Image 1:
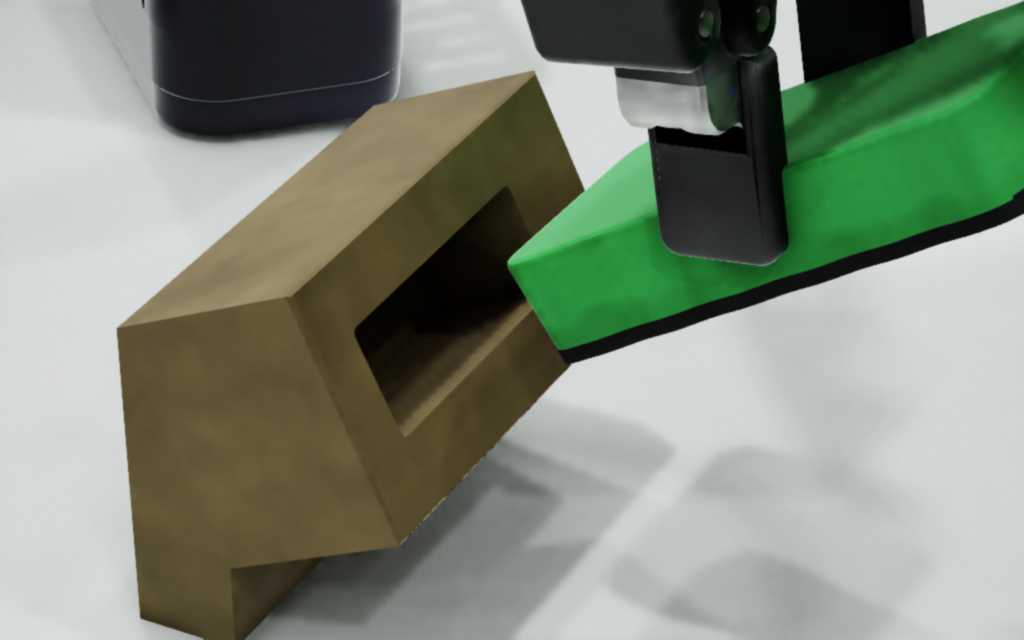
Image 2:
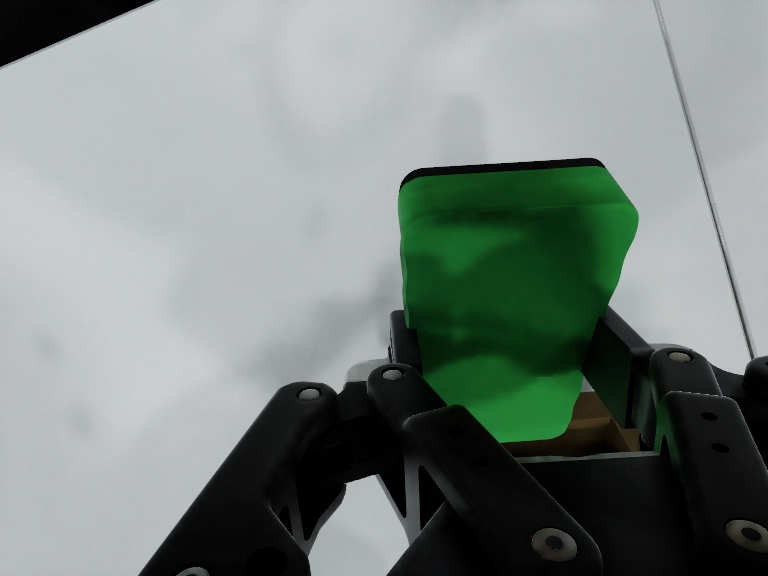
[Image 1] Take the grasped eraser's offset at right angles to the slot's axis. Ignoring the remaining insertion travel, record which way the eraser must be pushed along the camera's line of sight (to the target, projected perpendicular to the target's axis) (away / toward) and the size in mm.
Toward, 25 mm
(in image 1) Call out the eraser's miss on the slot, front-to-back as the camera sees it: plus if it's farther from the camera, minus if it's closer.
+25 mm
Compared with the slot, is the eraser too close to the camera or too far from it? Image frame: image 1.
Too far
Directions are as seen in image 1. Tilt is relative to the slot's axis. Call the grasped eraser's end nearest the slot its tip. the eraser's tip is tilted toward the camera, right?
no
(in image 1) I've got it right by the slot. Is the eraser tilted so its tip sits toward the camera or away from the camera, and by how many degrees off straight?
Tip away from the camera, 3°
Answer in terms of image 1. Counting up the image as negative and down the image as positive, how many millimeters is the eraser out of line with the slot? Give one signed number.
-5 mm
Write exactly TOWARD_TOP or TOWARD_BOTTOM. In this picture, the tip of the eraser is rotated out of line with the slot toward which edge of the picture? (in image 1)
TOWARD_BOTTOM
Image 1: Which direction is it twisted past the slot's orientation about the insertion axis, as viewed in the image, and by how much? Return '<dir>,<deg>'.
clockwise,2
